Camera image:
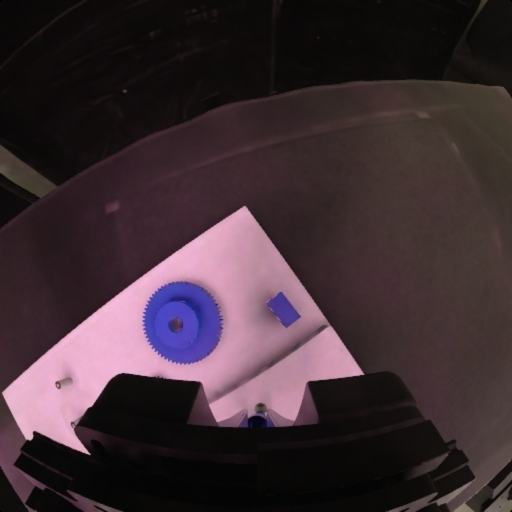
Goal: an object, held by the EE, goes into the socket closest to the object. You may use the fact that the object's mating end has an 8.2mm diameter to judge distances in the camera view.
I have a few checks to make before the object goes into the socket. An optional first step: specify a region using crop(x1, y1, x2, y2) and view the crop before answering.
crop(200, 380, 300, 480)
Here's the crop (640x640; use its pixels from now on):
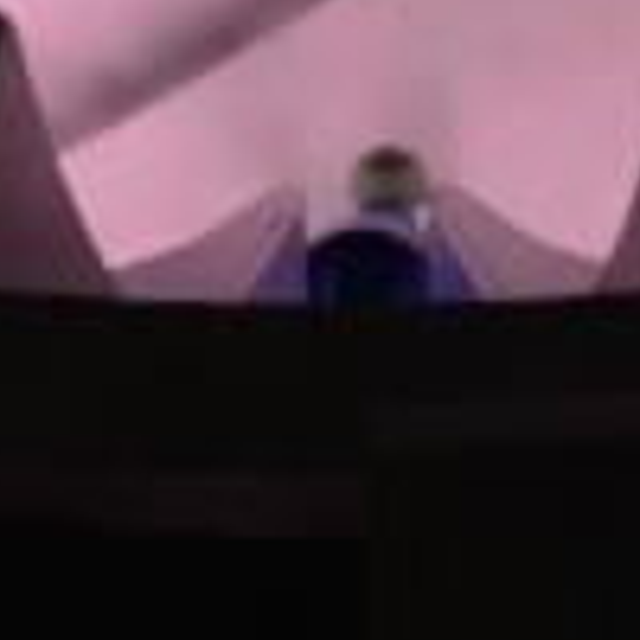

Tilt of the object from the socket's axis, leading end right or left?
Right

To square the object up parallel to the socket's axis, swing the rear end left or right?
Right

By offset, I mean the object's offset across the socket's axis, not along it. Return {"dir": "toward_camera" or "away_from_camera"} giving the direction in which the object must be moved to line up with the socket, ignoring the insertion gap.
{"dir": "toward_camera"}

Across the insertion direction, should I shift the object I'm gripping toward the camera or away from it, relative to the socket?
I should shift it toward the camera.

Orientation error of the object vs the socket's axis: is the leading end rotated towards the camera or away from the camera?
Away

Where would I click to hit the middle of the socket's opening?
(388,183)

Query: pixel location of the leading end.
(384,233)

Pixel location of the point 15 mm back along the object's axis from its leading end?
(372,262)

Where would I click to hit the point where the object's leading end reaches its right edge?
(422,233)

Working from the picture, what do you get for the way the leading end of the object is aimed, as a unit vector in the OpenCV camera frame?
[0.09, 0.42, 0.90]

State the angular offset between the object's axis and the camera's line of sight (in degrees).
12.5

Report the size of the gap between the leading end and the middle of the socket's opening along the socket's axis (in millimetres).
8

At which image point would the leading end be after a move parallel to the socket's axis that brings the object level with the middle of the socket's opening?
(383,202)
